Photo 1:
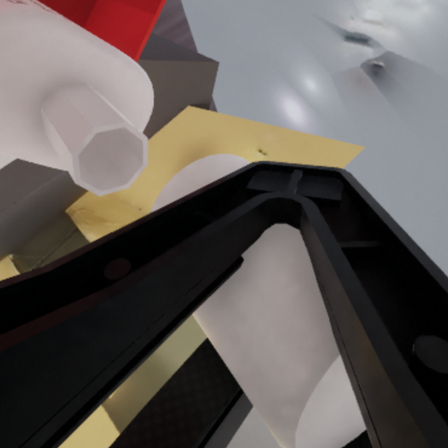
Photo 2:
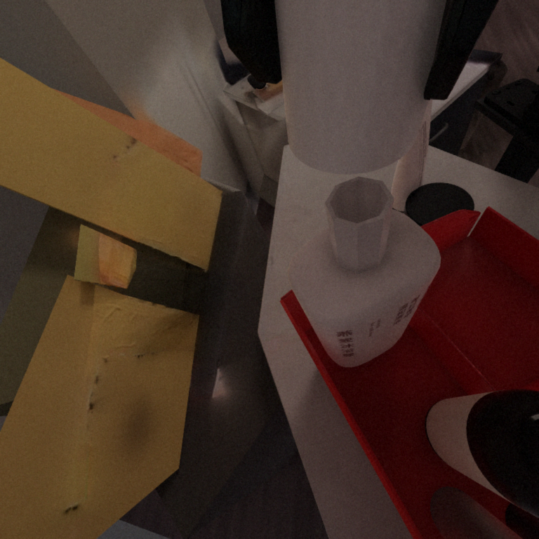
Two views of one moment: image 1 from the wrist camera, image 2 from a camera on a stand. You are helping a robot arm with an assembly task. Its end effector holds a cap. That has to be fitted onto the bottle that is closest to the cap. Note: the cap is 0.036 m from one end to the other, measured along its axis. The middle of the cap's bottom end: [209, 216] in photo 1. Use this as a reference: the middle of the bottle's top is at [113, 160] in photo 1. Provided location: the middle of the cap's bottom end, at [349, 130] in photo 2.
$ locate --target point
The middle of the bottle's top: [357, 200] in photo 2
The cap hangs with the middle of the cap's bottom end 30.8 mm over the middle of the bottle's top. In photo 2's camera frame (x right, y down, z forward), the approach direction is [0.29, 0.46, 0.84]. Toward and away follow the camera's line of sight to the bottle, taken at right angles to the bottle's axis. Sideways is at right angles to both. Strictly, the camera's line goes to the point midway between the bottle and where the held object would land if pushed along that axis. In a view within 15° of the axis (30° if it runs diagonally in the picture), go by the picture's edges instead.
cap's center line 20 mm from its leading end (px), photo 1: [278, 284]
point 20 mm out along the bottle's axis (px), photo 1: [148, 204]
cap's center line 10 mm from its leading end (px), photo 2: [355, 78]
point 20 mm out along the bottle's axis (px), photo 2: [357, 147]
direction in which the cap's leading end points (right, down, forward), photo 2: [0.16, 0.48, 0.86]
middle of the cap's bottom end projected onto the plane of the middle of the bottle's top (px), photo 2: [352, 220]
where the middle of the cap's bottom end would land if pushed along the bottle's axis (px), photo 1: [141, 147]
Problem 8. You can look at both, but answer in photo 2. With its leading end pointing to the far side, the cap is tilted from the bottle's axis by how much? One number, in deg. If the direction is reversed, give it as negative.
-1
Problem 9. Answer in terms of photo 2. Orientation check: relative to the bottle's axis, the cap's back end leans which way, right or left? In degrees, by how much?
7° right
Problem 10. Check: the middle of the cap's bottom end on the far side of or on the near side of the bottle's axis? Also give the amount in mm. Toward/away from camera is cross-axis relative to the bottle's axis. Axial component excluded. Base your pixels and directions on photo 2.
8 mm to the near side
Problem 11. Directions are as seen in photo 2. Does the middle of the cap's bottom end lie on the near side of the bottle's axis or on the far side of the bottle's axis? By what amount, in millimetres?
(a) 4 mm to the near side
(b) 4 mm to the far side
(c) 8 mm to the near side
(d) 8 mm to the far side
c
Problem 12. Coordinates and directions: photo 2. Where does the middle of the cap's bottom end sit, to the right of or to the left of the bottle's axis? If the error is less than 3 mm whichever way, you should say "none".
none
